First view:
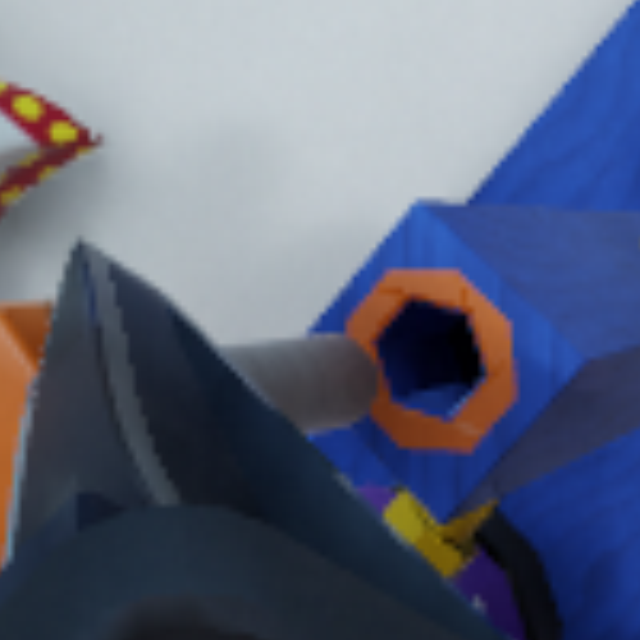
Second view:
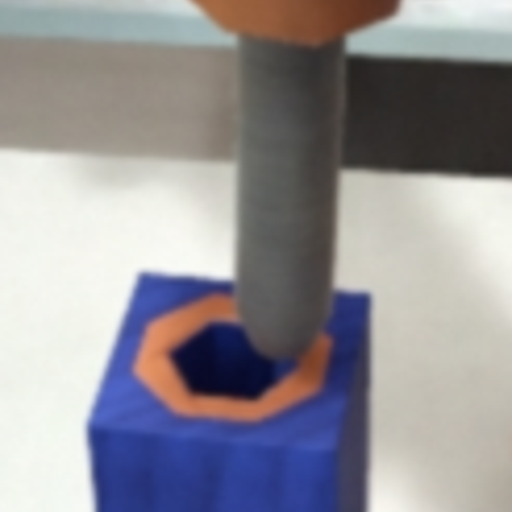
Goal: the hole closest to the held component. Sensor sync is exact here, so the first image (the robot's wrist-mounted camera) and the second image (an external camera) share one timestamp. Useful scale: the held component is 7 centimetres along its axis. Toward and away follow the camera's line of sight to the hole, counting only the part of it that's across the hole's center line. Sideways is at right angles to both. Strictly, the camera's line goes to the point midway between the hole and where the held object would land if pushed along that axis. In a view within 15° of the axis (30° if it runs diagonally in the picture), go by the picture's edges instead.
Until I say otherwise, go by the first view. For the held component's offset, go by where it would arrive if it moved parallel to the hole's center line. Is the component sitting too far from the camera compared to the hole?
Yes

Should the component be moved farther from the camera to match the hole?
No

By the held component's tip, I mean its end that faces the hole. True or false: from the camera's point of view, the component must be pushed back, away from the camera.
False

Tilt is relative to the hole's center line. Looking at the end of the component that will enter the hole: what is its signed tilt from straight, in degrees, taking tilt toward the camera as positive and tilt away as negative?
4°

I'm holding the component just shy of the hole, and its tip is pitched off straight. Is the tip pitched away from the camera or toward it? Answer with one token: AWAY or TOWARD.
TOWARD

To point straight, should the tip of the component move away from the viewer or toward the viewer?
away
